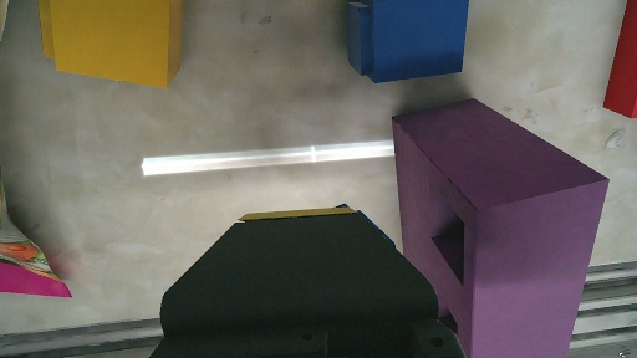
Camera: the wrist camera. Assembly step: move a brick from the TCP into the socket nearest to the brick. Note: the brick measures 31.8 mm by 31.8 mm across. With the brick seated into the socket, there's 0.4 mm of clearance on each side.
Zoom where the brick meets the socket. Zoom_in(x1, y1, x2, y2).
zoom_in(290, 140, 490, 340)
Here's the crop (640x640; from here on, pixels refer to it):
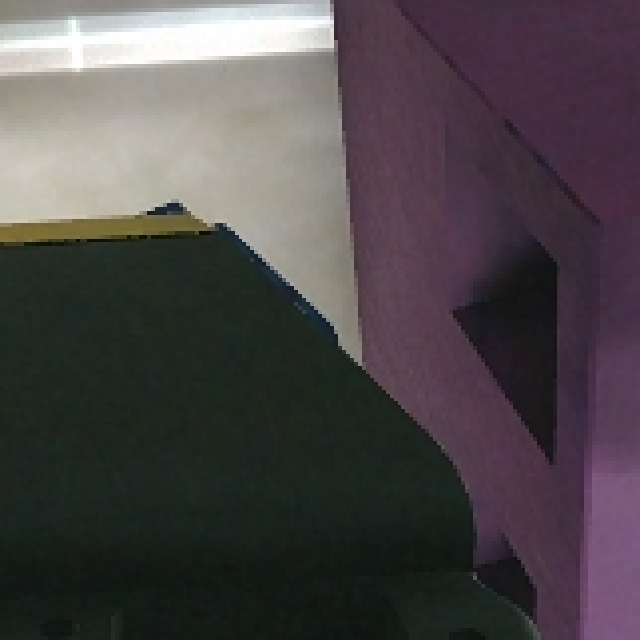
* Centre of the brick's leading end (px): (267, 344)
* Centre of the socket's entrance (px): (496, 291)
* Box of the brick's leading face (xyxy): [204, 211, 345, 481]
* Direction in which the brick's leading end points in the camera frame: [0.86, -0.28, 0.42]
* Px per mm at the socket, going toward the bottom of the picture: 7.9
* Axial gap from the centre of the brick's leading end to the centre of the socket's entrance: 30 mm
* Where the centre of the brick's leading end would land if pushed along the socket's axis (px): (485, 292)

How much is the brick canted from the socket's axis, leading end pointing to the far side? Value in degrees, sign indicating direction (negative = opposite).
+21

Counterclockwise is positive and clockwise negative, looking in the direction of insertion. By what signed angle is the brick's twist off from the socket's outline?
-7°

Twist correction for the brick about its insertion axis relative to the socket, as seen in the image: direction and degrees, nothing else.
counterclockwise 7°

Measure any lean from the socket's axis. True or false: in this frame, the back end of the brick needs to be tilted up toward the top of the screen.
True

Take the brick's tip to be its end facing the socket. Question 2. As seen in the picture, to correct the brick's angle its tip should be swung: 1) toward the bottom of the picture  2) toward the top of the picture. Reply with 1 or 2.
1

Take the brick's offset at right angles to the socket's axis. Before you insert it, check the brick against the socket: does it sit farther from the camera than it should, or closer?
Farther
